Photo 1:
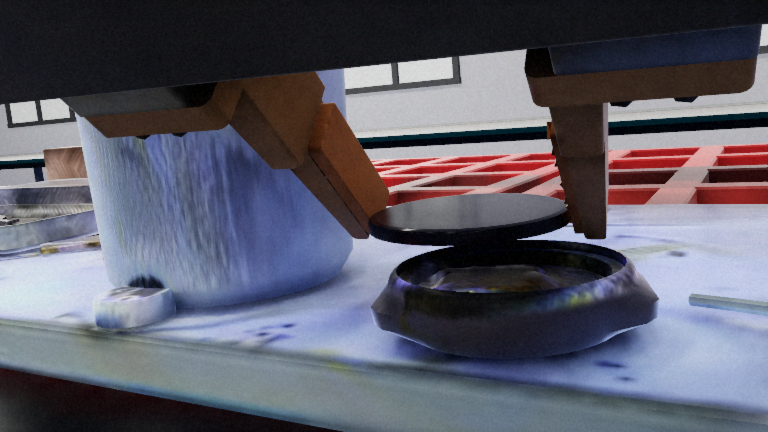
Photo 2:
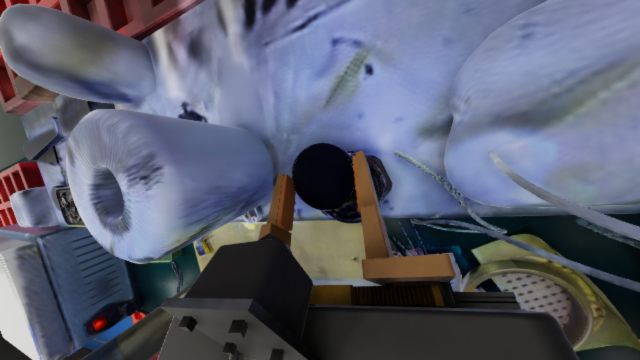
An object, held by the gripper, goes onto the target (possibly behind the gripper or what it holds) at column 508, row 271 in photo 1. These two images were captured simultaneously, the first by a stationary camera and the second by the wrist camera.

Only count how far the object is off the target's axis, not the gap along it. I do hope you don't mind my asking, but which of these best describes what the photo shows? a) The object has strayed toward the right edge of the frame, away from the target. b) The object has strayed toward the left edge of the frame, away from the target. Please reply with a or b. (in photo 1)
b

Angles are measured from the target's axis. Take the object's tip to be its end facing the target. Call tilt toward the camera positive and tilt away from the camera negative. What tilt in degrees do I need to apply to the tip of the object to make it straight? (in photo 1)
+2°

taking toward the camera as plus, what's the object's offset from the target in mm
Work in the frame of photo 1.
-15.0 mm

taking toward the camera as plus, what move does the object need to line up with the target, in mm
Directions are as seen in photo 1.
+15.0 mm

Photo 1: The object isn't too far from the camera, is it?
Yes, it is.
